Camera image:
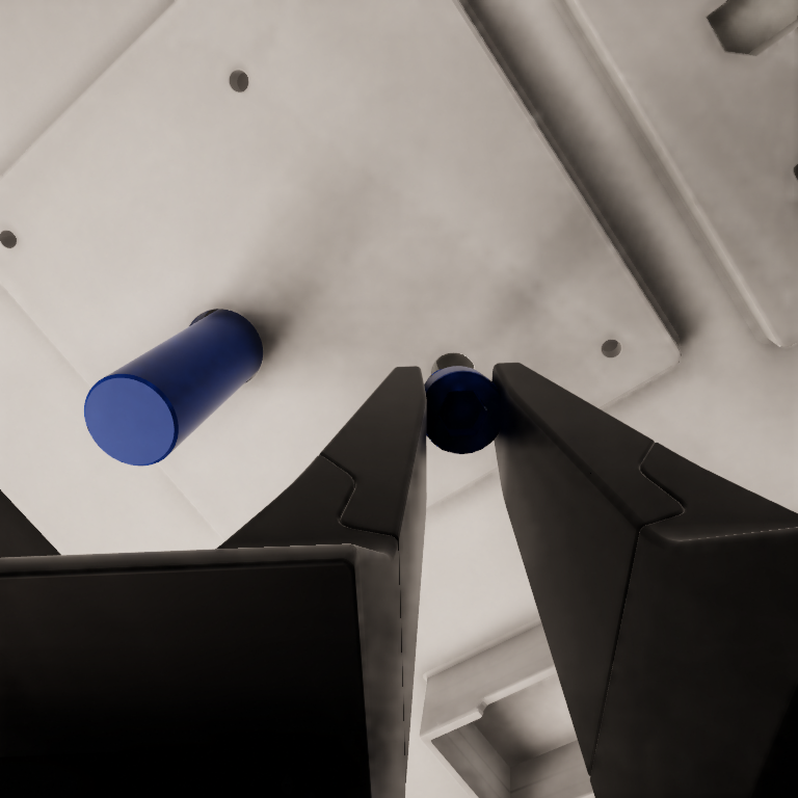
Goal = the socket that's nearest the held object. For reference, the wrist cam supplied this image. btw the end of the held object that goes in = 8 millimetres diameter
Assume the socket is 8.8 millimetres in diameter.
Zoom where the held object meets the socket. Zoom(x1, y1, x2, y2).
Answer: zoom(290, 270, 520, 500)
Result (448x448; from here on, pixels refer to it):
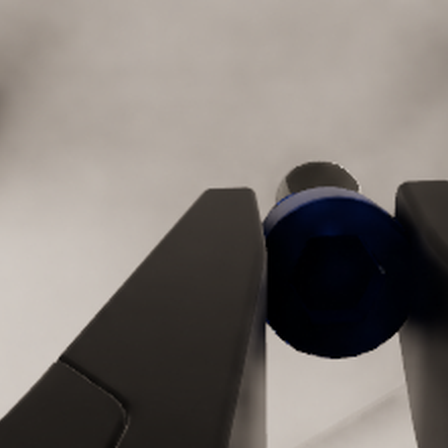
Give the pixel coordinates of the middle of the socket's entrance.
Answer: [319, 202]
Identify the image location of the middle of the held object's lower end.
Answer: [303, 233]
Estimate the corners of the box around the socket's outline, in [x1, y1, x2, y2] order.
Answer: [277, 162, 361, 241]
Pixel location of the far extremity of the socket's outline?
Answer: [310, 240]
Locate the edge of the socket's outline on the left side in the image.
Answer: [278, 193]
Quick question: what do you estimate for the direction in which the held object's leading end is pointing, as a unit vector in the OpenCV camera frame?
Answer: [-0.02, -0.14, 0.99]
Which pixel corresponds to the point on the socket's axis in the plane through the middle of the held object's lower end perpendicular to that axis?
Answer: [309, 249]
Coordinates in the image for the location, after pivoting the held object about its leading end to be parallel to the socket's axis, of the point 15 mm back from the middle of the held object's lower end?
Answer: [290, 291]
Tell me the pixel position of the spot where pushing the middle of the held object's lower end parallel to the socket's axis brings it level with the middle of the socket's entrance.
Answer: [314, 187]
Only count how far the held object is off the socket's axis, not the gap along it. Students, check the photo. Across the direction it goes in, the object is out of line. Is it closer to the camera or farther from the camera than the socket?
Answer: Closer
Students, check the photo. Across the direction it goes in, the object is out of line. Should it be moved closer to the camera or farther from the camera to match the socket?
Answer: Farther
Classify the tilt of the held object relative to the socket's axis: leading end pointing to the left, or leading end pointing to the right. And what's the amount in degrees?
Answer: 6.7 degrees left
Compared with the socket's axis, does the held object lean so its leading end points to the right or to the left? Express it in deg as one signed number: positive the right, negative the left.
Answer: -6.7
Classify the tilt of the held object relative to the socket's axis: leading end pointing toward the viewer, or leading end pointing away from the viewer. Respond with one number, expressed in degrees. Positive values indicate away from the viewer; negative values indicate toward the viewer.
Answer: 14.3
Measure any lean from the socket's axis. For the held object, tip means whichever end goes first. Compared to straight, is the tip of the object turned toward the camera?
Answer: No
